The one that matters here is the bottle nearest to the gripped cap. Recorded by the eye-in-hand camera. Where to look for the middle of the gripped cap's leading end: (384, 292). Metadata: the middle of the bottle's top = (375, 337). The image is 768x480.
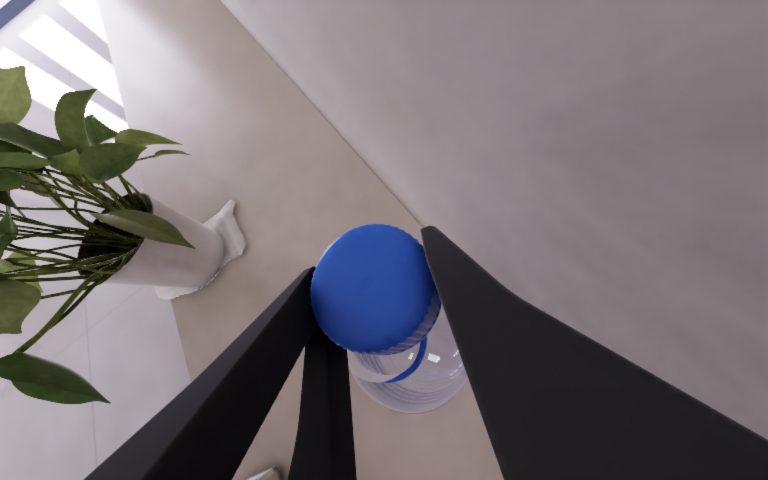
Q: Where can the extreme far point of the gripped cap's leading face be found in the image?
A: (334, 285)

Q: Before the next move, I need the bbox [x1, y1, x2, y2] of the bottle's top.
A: [339, 297, 415, 382]

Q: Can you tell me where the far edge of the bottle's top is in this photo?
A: (339, 330)

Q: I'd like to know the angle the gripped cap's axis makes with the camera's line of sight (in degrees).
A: 20°

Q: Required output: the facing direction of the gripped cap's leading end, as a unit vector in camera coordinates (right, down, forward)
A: [0.30, 0.37, 0.88]

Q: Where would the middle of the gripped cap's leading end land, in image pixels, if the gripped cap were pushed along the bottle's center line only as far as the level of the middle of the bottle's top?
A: (400, 300)

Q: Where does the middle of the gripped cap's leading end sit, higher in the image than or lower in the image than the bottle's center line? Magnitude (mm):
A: higher, 12.6 mm

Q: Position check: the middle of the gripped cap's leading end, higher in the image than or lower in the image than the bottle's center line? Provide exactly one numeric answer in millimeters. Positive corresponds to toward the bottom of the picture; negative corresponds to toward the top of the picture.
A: -12.6

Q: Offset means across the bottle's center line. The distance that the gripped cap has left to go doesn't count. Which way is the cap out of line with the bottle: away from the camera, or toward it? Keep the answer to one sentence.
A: It is out of line toward the camera.

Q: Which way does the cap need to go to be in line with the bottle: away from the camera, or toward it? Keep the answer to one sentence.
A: It needs to go away from the camera.

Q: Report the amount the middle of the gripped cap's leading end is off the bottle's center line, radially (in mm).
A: 14.1 mm
